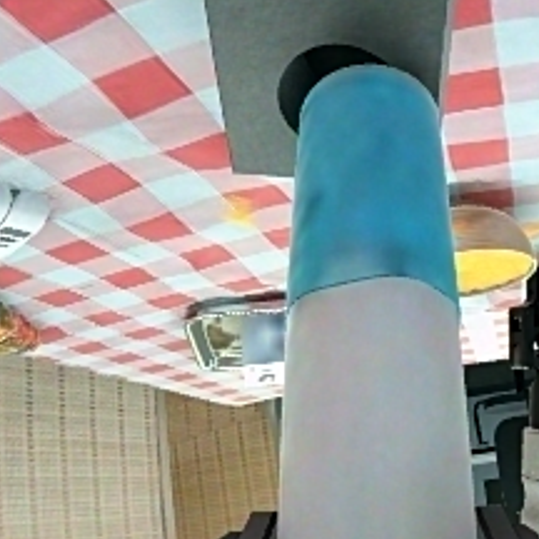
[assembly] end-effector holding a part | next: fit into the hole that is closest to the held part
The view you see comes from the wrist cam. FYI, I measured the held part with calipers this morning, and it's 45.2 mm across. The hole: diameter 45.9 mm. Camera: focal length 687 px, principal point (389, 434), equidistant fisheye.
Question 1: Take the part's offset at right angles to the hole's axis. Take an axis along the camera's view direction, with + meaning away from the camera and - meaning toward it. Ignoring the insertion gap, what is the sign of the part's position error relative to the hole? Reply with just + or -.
-
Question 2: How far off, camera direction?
3.0 mm too close to the camera.
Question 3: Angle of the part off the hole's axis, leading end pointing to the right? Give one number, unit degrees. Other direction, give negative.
-11
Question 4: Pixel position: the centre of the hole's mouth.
(342, 102)
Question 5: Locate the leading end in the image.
(368, 113)
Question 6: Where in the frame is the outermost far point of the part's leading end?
(352, 158)
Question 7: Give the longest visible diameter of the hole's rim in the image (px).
135 px
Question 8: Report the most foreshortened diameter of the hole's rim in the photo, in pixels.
107 px
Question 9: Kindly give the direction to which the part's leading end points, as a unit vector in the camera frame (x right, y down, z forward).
[-0.03, -0.91, 0.41]
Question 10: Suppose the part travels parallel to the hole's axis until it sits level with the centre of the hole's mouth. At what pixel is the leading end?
(372, 103)
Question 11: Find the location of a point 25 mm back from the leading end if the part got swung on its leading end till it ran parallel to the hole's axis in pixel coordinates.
(354, 159)
